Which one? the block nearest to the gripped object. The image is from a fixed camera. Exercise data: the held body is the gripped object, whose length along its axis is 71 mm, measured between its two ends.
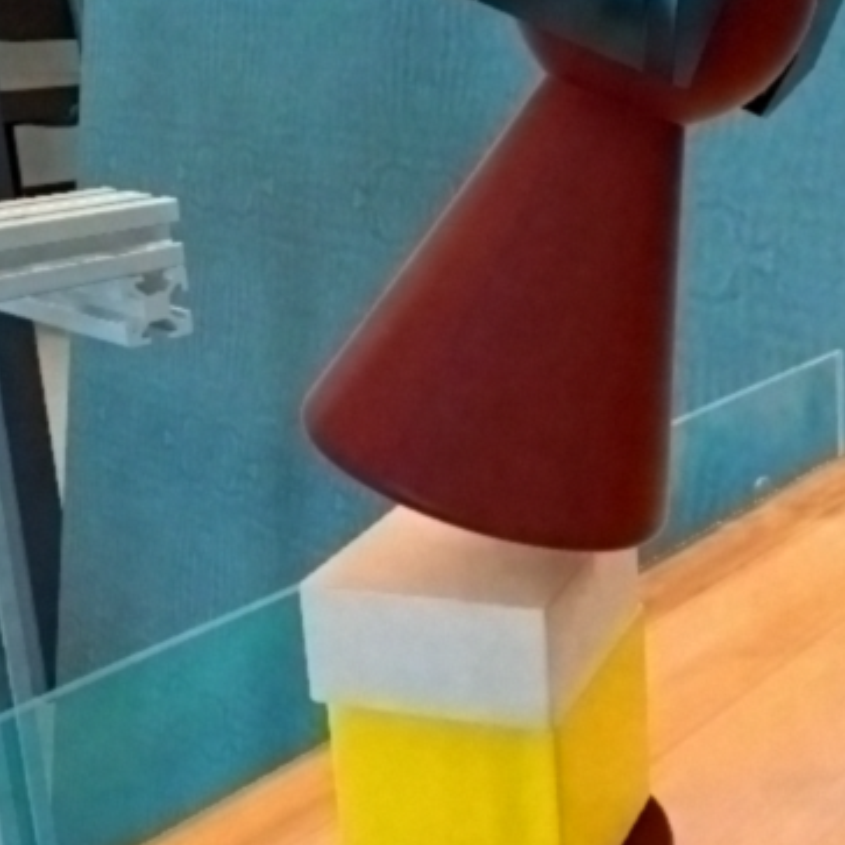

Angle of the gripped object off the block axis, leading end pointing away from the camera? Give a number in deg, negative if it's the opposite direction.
-1.0
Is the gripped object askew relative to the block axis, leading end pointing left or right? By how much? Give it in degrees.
Left, 22.2°
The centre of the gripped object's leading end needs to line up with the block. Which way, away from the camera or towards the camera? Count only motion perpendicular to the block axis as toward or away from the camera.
Away
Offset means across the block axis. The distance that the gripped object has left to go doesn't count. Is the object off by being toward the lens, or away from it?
Toward the lens, 8.8 mm.
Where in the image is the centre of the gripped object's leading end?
(486, 469)
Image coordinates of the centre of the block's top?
(477, 539)
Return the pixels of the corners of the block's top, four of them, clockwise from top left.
(293, 583), (423, 482), (638, 501), (546, 611)
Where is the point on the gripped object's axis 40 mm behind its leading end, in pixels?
(615, 110)
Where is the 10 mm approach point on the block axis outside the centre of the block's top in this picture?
(472, 456)
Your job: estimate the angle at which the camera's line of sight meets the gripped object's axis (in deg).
71.7°
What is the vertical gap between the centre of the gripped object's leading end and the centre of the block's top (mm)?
11.6 mm
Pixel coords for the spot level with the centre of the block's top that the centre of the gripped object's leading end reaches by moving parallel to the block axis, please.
(493, 571)
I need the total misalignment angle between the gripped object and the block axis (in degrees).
22.2°
